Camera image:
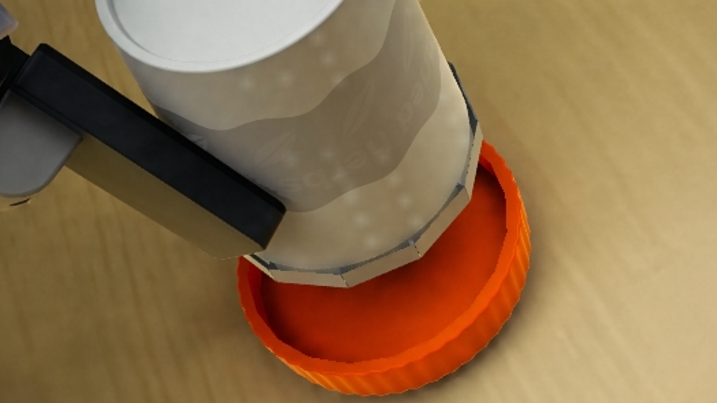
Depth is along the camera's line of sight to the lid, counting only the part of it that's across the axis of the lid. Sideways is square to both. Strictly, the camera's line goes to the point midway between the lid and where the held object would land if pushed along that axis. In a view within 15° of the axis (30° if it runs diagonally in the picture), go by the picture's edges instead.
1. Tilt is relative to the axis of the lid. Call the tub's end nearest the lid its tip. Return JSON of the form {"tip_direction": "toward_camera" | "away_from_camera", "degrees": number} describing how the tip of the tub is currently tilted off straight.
{"tip_direction": "away_from_camera", "degrees": 6}
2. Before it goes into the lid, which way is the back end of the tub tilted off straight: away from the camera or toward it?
The back end is tilted 6° toward the camera.
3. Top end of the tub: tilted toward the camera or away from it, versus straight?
Toward
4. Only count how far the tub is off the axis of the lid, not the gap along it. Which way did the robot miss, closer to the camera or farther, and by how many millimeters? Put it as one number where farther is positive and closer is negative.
+4 mm
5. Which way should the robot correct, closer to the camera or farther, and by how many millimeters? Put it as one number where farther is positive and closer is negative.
-4 mm
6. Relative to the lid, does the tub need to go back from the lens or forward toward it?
Forward toward the lens, 4 mm.
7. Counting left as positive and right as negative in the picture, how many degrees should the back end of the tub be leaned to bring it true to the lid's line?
3°
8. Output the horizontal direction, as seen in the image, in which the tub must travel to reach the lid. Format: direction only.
left
